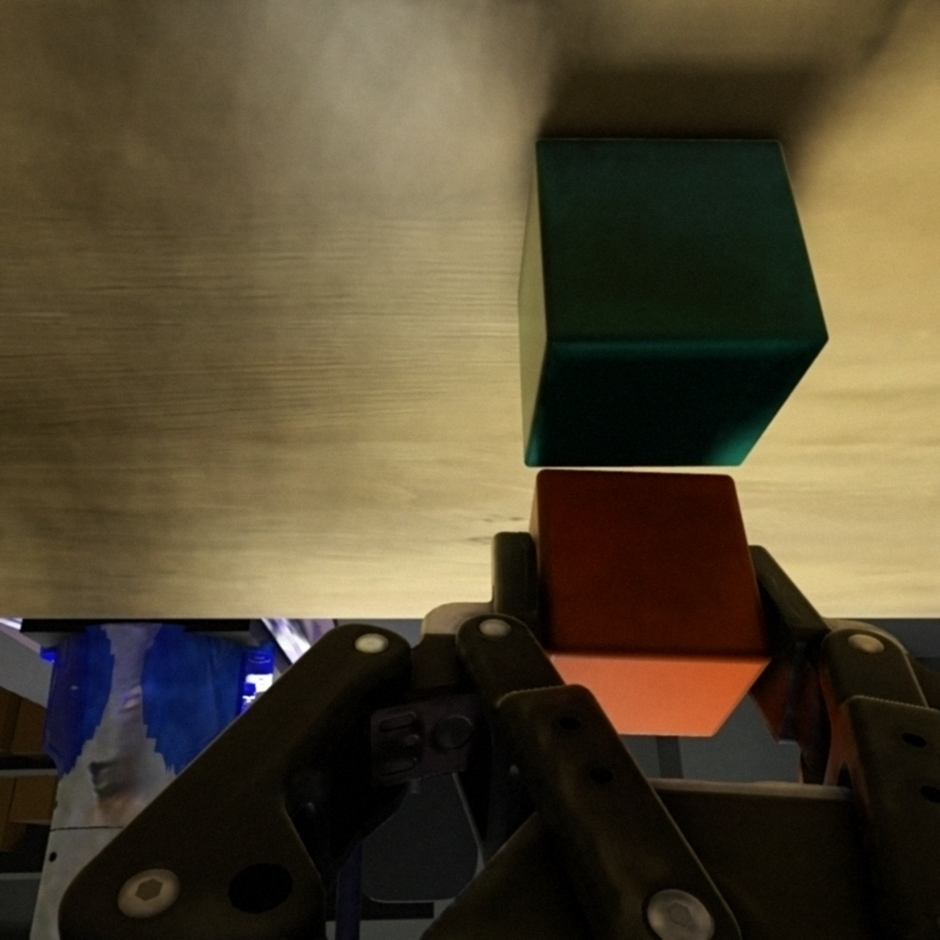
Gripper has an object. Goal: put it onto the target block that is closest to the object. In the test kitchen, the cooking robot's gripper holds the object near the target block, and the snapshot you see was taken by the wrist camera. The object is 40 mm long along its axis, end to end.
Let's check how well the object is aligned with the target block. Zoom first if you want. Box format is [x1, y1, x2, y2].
[320, 250, 880, 810]
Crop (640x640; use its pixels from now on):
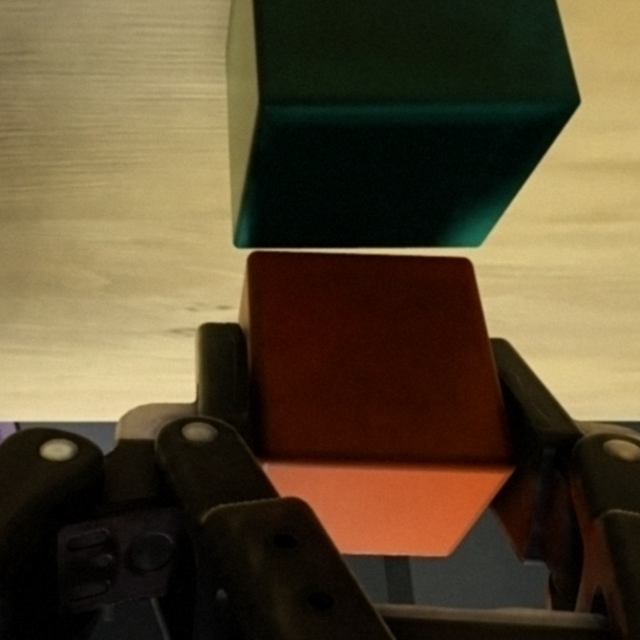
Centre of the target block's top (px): [386, 187]
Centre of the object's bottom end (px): [342, 310]
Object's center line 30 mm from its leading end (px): [357, 458]
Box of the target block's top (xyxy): [232, 102, 587, 251]
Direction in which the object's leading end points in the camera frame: [0.02, -0.80, 0.60]
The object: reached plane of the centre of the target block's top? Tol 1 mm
No
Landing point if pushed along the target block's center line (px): [334, 240]
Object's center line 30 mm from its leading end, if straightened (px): [358, 469]
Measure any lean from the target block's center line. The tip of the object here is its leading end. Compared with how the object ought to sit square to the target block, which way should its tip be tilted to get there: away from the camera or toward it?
Toward it
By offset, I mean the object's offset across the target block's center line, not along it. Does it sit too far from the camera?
Yes.
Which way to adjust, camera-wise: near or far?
Near.
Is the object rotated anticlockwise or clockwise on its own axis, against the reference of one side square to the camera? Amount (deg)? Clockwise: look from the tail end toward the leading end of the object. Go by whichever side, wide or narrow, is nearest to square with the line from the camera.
Clockwise, 12.7 degrees
